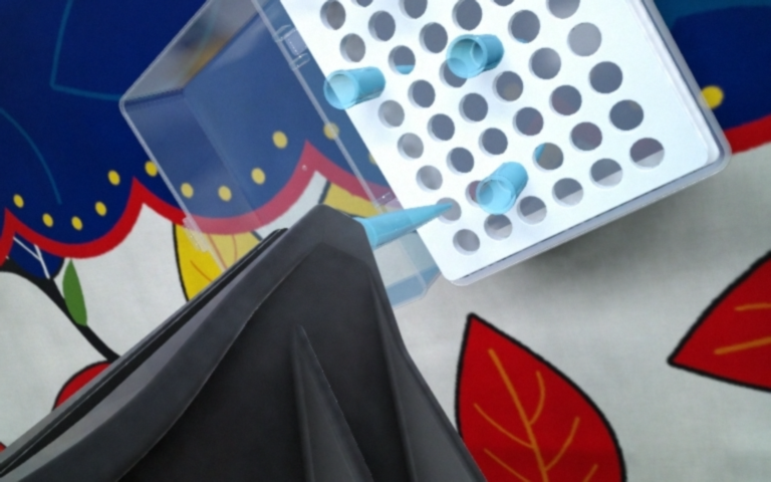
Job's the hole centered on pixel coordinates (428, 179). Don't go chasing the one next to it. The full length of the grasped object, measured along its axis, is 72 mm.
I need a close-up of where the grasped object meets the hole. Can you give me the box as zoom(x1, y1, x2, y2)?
zoom(390, 140, 520, 270)
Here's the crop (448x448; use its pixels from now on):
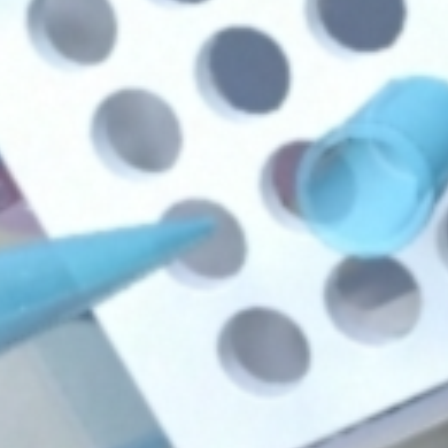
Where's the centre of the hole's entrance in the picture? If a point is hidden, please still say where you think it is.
[135, 137]
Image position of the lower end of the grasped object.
[208, 226]
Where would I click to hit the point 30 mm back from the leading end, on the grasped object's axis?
[51, 282]
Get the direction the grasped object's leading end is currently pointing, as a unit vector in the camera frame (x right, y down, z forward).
[0.45, -0.18, 0.87]
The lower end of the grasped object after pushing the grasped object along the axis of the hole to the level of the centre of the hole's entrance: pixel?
[216, 219]
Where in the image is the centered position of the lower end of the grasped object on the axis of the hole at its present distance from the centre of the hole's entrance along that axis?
[126, 144]
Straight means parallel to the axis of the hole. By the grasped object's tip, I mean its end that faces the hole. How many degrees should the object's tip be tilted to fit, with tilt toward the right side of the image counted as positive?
-4°
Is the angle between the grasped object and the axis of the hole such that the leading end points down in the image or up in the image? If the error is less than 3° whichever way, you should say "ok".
down
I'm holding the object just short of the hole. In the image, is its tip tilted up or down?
Down
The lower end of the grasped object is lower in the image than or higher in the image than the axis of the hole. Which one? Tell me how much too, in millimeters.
lower, 6 mm
